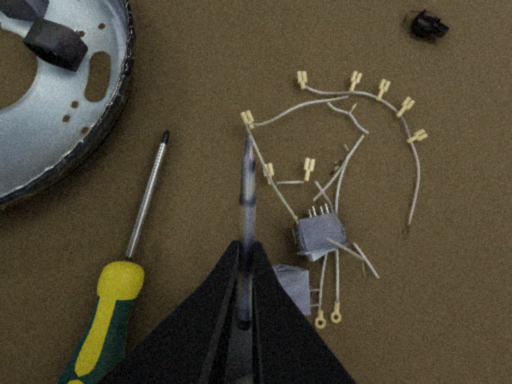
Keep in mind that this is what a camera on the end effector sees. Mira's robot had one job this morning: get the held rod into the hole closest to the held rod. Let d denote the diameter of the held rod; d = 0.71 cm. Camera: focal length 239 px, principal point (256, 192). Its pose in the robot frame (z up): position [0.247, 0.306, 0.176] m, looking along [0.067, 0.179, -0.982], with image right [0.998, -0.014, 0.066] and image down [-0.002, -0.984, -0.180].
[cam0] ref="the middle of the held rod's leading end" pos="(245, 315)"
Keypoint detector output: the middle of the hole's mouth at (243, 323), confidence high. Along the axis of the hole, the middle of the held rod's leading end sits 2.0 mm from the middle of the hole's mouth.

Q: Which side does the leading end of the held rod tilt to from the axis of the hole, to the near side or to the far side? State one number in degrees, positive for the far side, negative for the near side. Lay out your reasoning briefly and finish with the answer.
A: If it were straight, the held rod would be seen about 40° from end-on
It's seen about 38° from end-on
Its rear end leans 40 - 38 = 2° to the near side, so its leading end points to the far side
Answer: 2

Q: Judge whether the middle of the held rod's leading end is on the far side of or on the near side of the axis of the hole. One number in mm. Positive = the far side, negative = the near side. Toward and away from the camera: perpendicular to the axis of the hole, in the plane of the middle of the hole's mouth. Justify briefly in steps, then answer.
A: Leading end at (245, 315), hole at (243, 323)
Gap along the axis ≈ 2.0 mm
Pushed straight in, it lands at (244, 318)
Its miss has a component of 4.7 px to the far side
Scale that way ≈ 1.7 px/mm
Offset = 4.7 / 1.7 = 2.8 mm
Answer: 2.8

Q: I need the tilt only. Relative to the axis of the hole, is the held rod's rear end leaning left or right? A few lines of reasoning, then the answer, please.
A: Leading end at (245, 315)
50 mm back along its center line: (246, 236)
If it were straight, that would be at (258, 235)
The difference has a component of 11.5 px left
At about 2.28 px/mm, that's 11.5 / 2.28 = 5.0 mm
Its rear end leans asin(5.0 / 50) = 6° that way, so its leading end points right
Answer: Left

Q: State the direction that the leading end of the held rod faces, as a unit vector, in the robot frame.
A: [-0.01, -0.82, -0.57]

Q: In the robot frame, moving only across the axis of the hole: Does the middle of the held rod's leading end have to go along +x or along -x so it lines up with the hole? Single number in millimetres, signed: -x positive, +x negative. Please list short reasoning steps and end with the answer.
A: Move right ≈ -0.1 mm, along [0.98, -0.19, 0.08]
Move to the far side ≈ -2.7 mm, along [0.16, 0.53, -0.83]
x: -0.1 × 0.98 + -2.7 × 0.16 = -0.5 mm
Answer: 0.5

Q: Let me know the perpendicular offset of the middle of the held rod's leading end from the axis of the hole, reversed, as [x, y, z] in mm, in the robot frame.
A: [-0.5, -1.4, 2.3]

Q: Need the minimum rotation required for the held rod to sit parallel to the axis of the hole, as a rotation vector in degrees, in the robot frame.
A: [-1, 3, -5]
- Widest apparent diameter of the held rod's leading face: 14 px
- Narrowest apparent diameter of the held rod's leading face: 12 px
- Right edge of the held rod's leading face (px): (251, 316)
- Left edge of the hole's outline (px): (235, 321)
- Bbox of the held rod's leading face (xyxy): [238, 310, 251, 322]
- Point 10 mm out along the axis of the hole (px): (246, 309)
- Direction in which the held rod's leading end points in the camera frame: [-0.03, 0.91, 0.41]
